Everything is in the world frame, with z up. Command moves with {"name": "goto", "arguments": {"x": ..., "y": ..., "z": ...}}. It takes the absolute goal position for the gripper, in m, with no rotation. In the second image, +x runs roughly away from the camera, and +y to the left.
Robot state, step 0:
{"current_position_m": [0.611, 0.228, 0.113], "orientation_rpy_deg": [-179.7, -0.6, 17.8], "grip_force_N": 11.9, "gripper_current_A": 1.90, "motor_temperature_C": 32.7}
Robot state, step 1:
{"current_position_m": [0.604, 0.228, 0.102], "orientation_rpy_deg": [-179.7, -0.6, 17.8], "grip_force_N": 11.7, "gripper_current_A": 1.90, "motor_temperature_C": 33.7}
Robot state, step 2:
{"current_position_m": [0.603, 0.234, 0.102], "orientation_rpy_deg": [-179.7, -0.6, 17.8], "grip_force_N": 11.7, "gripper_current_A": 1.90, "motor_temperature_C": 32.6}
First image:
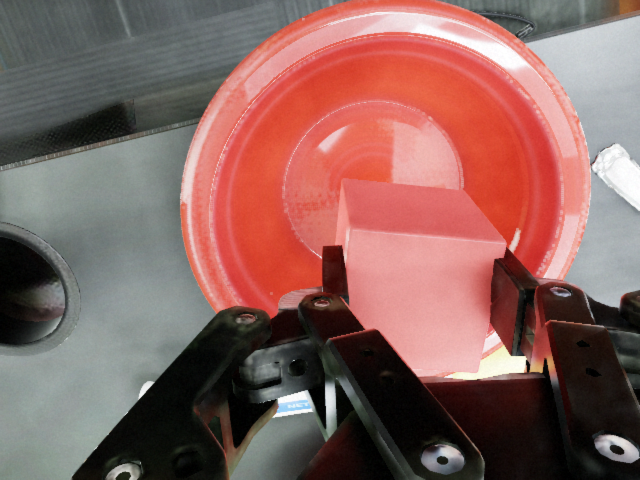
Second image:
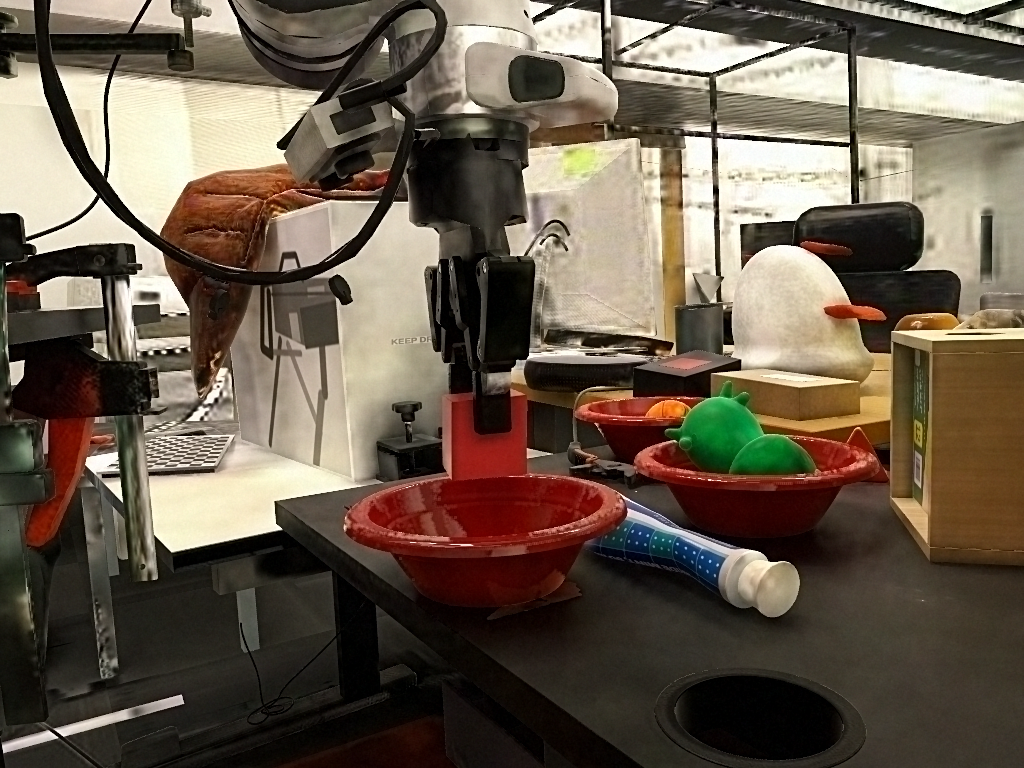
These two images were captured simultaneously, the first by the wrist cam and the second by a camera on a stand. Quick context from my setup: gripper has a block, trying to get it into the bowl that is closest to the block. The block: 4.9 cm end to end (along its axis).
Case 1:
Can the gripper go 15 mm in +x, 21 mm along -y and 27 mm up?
{"name": "goto", "arguments": {"x": 0.618, "y": 0.213, "z": 0.129}}
